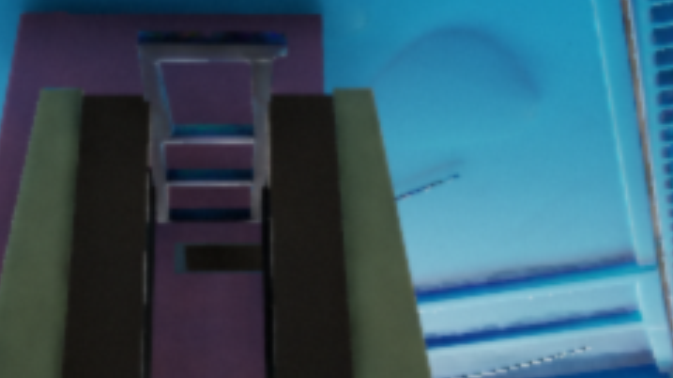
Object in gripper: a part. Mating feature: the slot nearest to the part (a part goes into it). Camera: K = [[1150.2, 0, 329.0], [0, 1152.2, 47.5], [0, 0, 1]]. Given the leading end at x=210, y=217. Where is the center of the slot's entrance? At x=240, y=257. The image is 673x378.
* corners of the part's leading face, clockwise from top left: x=158, y=212, x=263, y=211, x=263, y=222, x=157, y=223
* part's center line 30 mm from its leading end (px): x=203, y=80
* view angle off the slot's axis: 27.3°
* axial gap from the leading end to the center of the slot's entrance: 21.6 mm
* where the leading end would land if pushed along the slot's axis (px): x=217, y=290
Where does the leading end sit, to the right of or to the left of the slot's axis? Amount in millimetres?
left, 3.7 mm
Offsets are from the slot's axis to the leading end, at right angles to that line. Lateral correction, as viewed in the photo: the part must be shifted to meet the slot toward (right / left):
Right
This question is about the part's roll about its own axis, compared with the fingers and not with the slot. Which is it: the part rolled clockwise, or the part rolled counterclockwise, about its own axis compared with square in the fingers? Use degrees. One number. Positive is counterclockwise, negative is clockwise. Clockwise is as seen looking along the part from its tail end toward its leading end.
-1.2
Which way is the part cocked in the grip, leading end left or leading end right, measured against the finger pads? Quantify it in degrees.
right, 1.8°
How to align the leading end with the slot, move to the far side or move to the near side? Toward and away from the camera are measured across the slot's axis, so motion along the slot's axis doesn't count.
far side
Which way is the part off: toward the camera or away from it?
Toward the camera, 5.0 mm.
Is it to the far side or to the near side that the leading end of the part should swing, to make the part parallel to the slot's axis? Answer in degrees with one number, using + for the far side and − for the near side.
0.6
